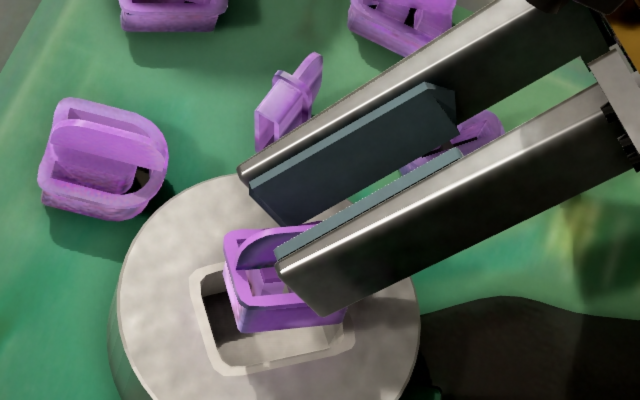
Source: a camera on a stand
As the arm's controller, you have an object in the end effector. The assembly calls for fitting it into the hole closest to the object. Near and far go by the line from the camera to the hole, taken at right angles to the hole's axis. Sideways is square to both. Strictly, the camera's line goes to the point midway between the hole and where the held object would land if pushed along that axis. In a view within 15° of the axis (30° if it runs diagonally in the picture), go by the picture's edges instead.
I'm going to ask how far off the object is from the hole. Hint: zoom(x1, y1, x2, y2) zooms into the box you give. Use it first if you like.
zoom(140, 130, 400, 390)
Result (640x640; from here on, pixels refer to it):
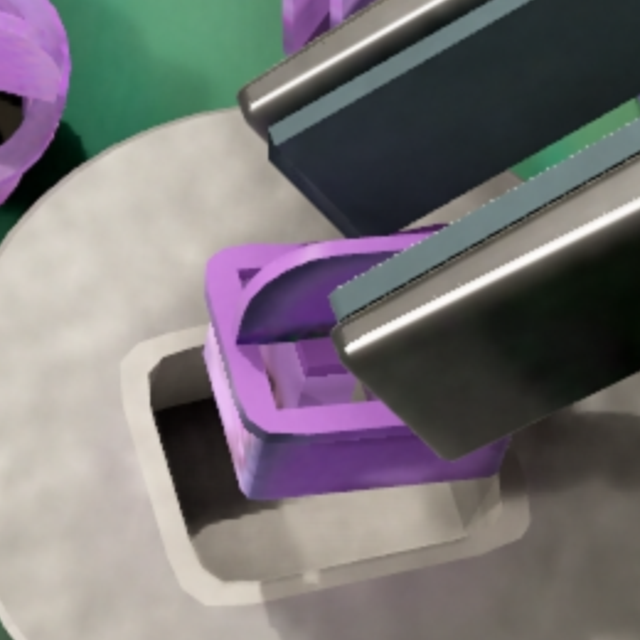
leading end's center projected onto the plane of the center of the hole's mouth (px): (332, 440)
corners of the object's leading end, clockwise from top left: (198, 336), (451, 313), (503, 476), (244, 502)
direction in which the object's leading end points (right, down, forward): [-0.19, 0.64, 0.74]
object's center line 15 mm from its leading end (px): (380, 301)
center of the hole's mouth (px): (324, 439)

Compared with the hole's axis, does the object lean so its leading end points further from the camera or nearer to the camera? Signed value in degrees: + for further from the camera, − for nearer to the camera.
-12

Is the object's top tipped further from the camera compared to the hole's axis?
yes

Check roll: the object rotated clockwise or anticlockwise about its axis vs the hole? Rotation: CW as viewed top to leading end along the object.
clockwise

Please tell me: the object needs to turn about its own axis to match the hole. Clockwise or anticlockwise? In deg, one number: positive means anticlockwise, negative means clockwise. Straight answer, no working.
5

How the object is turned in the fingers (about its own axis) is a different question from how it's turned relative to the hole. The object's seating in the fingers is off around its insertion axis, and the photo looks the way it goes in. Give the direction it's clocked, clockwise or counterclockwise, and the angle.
clockwise, 4°
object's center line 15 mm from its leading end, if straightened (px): (385, 336)
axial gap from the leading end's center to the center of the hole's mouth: 8.0 mm

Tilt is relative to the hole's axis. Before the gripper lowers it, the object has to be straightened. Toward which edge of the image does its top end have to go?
Right

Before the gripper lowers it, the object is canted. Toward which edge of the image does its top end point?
Left
